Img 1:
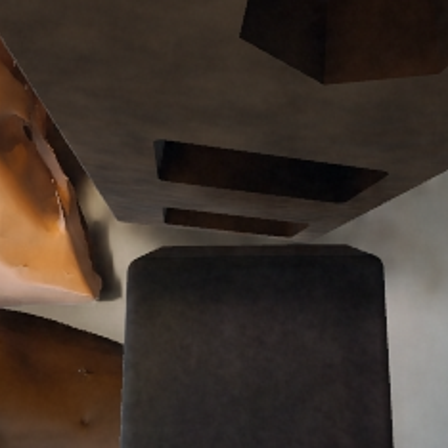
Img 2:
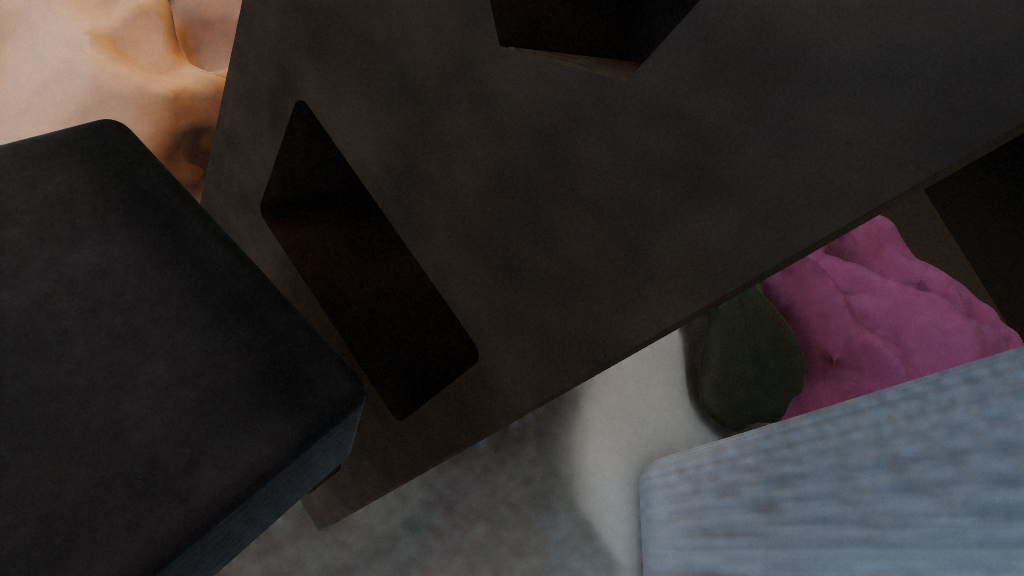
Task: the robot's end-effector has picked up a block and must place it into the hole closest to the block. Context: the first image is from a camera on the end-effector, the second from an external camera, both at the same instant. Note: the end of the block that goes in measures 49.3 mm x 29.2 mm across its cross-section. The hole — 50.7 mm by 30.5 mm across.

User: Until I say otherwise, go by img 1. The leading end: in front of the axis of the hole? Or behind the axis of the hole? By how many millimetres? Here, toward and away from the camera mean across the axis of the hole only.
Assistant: In front, 1.5 mm
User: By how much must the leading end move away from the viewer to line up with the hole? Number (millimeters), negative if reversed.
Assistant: +1.5
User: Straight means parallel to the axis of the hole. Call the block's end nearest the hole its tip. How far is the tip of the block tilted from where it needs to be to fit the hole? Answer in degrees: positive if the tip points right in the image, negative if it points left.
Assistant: -5°
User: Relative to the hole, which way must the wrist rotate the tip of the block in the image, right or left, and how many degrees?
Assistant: Right, 5 degrees
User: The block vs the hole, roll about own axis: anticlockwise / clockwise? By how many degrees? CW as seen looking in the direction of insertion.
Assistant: Anticlockwise, 8°
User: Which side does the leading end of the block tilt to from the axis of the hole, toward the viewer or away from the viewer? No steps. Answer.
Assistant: Toward
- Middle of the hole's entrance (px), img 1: [264, 176]
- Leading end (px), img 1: [256, 248]
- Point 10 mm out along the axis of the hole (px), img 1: [260, 218]
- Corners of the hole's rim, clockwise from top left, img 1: [152, 137], [392, 172], [343, 204], [158, 180]
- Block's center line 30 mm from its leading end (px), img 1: [257, 395]
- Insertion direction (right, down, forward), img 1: [0.08, -0.92, 0.37]
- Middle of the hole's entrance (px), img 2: [352, 272]
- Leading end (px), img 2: [252, 298]
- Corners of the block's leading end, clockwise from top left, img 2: [119, 108], [379, 384], [357, 448], [170, 241]
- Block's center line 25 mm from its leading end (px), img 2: [38, 416]
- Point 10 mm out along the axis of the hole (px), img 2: [299, 290]
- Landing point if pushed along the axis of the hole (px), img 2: [353, 264]
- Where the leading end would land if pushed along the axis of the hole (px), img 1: [262, 174]
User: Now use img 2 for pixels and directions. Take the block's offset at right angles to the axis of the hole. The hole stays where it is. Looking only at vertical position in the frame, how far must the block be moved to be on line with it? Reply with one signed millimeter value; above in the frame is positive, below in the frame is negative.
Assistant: -1.1 mm
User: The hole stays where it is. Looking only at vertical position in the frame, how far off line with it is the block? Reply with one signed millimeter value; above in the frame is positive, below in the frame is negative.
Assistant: +1.1 mm
